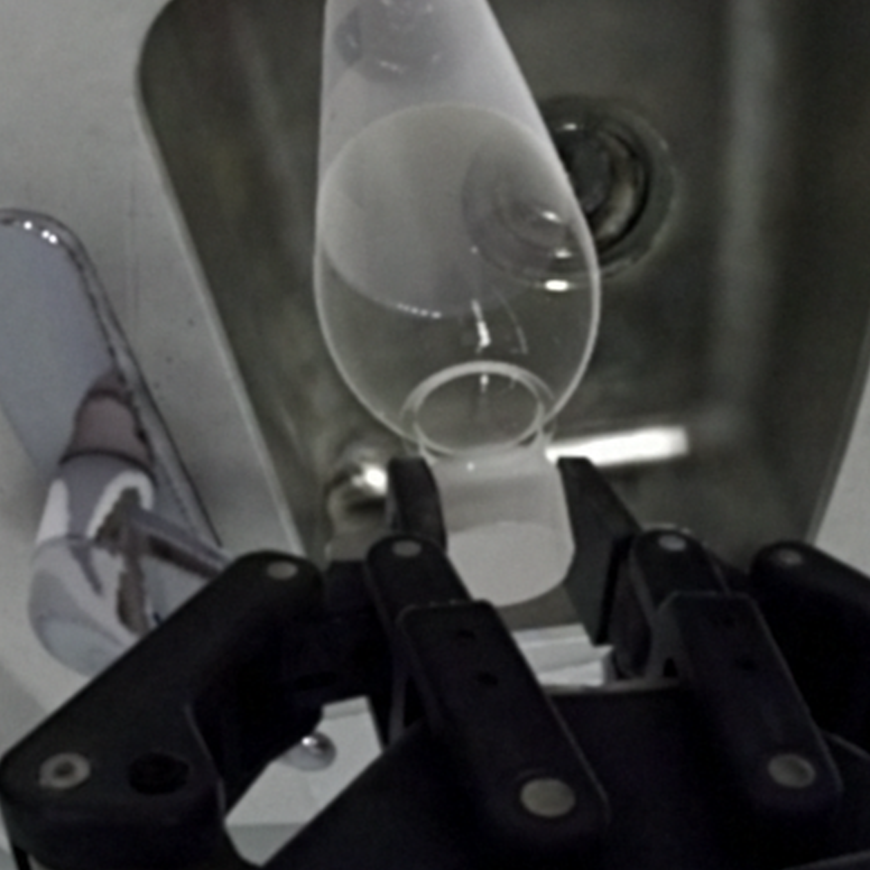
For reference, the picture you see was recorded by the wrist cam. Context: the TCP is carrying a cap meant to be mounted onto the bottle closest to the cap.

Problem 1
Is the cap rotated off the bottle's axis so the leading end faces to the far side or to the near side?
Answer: near side
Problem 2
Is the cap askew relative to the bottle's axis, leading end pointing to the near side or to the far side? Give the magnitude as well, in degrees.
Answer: near side, 5°
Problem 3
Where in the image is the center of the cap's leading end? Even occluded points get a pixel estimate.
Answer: (487, 492)
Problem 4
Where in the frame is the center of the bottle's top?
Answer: (479, 428)
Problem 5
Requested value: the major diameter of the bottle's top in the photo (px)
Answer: 157 px
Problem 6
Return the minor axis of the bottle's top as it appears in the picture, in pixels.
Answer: 111 px
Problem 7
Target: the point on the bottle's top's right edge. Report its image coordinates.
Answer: (557, 417)
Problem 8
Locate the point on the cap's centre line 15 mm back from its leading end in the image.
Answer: (496, 557)
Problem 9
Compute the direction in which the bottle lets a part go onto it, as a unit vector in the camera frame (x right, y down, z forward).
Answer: [0.05, -0.74, 0.67]
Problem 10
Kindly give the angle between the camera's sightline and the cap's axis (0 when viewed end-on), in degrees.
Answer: 54°
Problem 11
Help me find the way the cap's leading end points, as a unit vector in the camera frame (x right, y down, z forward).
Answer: [0.02, -0.79, 0.62]
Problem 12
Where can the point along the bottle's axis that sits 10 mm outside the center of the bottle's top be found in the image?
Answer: (484, 463)
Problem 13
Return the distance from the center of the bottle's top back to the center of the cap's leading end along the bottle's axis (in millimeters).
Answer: 17.7 mm
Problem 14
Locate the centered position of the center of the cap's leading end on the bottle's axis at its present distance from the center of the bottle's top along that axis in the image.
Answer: (488, 492)
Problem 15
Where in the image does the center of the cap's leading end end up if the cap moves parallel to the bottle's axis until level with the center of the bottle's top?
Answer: (478, 428)
